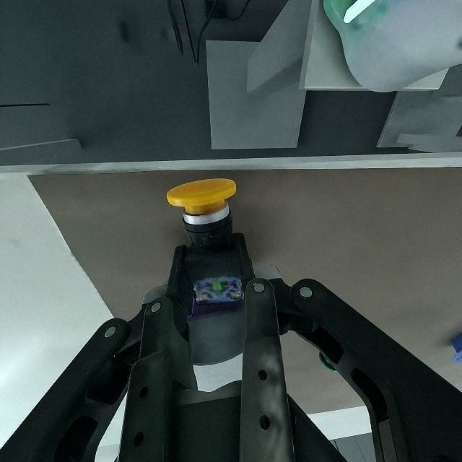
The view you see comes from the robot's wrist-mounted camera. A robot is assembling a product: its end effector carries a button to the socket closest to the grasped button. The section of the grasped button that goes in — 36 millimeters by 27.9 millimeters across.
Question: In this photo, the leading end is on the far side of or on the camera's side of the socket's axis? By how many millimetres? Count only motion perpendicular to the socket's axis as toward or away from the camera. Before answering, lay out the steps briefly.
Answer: Leading end at (222, 289), socket at (211, 294)
Gap along the axis ≈ 6.9 mm
Pushed straight in, it lands at (223, 295)
Its miss has a component of 3.4 px towards the camera
Scale that way ≈ 1.07 px/mm
Offset = 3.4 / 1.07 = 3.2 mm
So: camera's side, 3.2 mm
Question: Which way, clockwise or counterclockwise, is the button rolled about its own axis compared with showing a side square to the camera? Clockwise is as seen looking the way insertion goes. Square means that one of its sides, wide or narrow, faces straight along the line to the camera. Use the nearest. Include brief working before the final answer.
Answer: Across its leading end, its midline runs from (199, 290) to (245, 287)
Square to the camera, that would run from (199, 294) to (244, 283)
So it's rolled about 12° clockwise
So: clockwise
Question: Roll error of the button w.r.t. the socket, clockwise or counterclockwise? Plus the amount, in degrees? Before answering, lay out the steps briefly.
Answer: Across its leading end, its midline runs from (199, 290) to (245, 287)
Matched to the socket, that would run from (199, 294) to (244, 284)
So it's rolled about 10° clockwise
So: clockwise, 10 degrees
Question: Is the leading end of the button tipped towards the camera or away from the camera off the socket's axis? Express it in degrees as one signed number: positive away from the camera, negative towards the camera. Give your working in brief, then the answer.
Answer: If it were straight, the button would be seen about 40° from end-on
It's seen about 45° from end-on
Its tail end leans 45 - 40 = 5° away from the camera, so its leading end points towards the camera
So: -5
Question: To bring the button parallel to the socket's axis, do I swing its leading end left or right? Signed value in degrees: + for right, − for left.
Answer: -1
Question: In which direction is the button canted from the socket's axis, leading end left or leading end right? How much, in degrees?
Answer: right, 1 degree
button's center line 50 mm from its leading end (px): (210, 229)
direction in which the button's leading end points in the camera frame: [0.13, 0.88, 0.46]
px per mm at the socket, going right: 1.3
